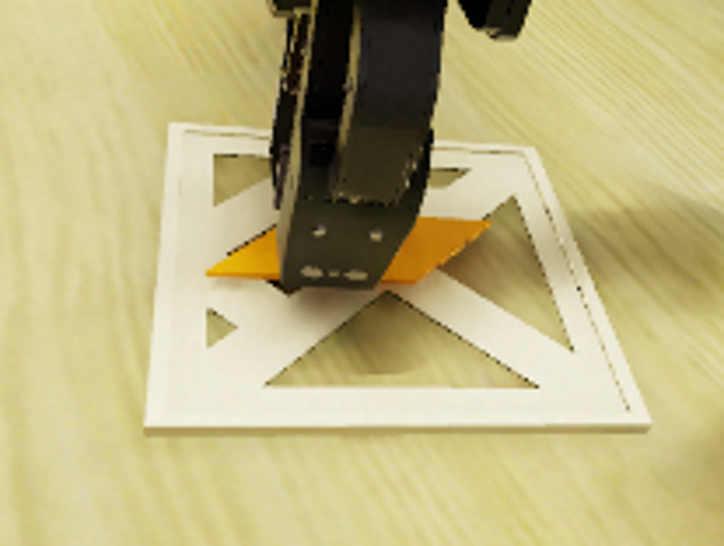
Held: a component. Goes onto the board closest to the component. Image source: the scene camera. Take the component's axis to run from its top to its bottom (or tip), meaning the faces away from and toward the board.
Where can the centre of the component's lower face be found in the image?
x=358, y=249
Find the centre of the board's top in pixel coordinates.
x=382, y=259
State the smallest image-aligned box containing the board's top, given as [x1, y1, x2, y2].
[164, 133, 631, 419]
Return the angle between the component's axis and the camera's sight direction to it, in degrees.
50 deg
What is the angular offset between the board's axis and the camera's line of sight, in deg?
50 deg
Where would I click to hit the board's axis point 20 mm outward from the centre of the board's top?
x=392, y=208
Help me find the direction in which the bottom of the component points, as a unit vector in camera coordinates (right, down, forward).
[-0.19, 0.78, 0.59]
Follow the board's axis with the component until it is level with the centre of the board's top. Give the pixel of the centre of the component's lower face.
x=357, y=256
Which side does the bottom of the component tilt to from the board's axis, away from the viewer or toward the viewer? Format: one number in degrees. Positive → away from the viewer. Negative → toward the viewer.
0
